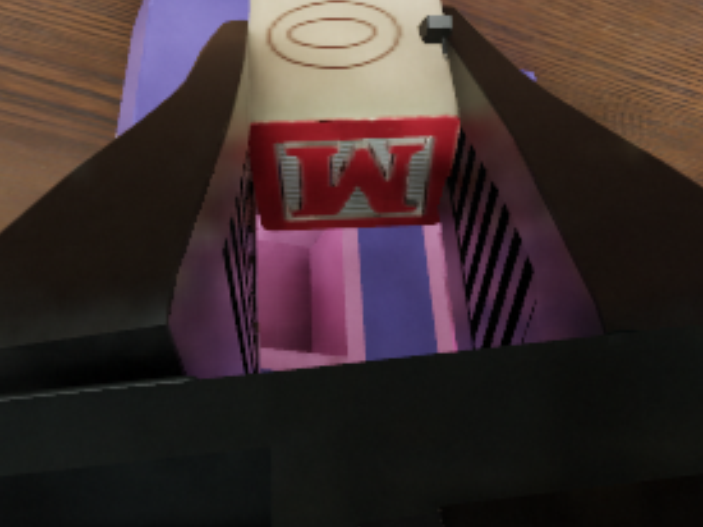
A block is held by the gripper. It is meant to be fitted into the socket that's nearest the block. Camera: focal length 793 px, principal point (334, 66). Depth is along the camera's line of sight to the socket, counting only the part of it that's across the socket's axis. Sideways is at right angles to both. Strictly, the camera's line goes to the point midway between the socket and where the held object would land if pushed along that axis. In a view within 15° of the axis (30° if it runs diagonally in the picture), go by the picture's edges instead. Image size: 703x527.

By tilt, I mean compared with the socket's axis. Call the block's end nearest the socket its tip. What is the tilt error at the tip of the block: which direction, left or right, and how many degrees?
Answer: Right, 21°
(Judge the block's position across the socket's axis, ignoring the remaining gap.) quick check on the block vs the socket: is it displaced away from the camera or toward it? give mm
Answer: away from the camera, 4.9 mm
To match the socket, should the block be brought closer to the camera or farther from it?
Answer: Closer
